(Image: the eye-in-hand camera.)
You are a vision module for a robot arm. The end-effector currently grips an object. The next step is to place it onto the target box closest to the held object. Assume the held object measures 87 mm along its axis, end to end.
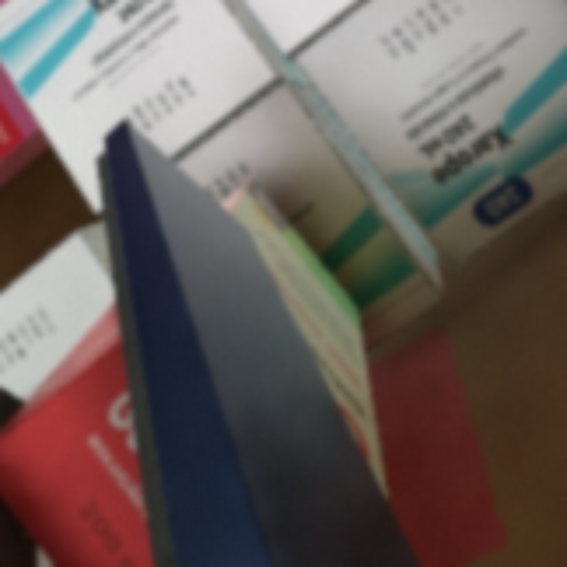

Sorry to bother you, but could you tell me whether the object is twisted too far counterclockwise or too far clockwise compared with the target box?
Counterclockwise
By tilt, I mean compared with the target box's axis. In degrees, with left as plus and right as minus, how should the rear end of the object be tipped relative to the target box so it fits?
+7°
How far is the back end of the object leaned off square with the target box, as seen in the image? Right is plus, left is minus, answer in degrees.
7°
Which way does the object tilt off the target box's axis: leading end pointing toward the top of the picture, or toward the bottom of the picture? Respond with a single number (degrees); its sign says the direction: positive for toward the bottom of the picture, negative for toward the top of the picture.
-4
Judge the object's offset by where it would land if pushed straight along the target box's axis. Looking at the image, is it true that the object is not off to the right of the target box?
Yes
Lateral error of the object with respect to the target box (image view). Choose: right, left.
Left
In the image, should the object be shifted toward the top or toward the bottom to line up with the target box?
Toward the top
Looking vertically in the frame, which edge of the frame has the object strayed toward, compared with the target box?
The bottom edge
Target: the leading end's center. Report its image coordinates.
[251, 285]
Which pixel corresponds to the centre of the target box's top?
[262, 256]
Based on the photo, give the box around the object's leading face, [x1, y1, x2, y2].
[147, 177, 358, 393]
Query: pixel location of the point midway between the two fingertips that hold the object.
[63, 291]
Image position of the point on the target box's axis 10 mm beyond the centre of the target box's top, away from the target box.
[254, 265]
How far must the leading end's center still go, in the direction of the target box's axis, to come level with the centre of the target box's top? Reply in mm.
Can't tell exactly at this size: roughly 0 to 18 mm. A closer look would help.
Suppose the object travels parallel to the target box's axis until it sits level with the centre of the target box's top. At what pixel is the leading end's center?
[257, 279]
